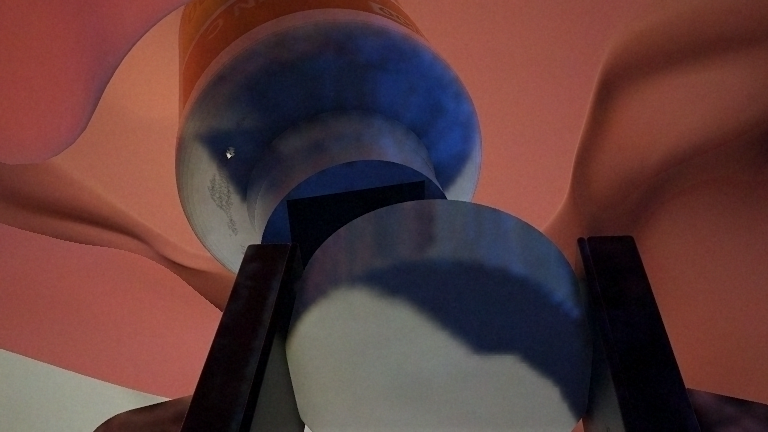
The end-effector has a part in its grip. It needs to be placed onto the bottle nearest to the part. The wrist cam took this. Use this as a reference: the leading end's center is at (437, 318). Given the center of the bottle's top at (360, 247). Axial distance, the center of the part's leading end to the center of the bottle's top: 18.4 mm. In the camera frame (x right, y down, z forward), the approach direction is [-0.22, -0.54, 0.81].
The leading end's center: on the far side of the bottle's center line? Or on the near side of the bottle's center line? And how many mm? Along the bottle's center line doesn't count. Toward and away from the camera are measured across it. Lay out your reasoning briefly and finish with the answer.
Leading end at (437, 318), bottle at (360, 247)
Gap along the axis ≈ 18.4 mm
Pushed straight on, it lands at (404, 243)
Its miss has a component of 12.7 px to the far side
Scale that way ≈ 5.05 px/mm
Offset = 12.7 / 5.05 = 2.5 mm
=> Far side, 2.5 mm

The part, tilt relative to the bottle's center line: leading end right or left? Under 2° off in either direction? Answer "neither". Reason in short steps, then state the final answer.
Leading end at (437, 318)
10 mm back along its center line: (437, 371)
If it were straight, that would be at (459, 368)
The difference has a component of 21.3 px left
At about 7.83 px/mm, that's 21.3 / 7.83 = 2.7 mm
Its rear end leans asin(2.7 / 10) = 16° that way, so its leading end points right
=> Right

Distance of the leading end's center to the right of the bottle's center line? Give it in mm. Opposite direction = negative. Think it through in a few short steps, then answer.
Leading end at (437, 318), bottle at (360, 247)
Gap along the axis ≈ 18.4 mm
Pushed straight on, it lands at (404, 243)
Its miss has a component of 42.5 px right
Scale that way ≈ 6.36 px/mm
Offset = 42.5 / 6.36 = 6.7 mm
=> 6.7

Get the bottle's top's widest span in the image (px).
199 px

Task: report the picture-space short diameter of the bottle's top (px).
159 px

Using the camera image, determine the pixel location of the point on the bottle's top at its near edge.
(327, 167)

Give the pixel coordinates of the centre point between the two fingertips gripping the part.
(437, 290)

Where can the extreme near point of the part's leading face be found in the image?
(398, 203)

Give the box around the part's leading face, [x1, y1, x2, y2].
[296, 199, 581, 415]

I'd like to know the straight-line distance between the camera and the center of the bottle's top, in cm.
11.9 cm

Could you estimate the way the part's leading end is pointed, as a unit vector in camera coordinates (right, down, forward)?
[0.06, -0.56, 0.82]

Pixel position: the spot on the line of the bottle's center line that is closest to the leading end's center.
(387, 323)
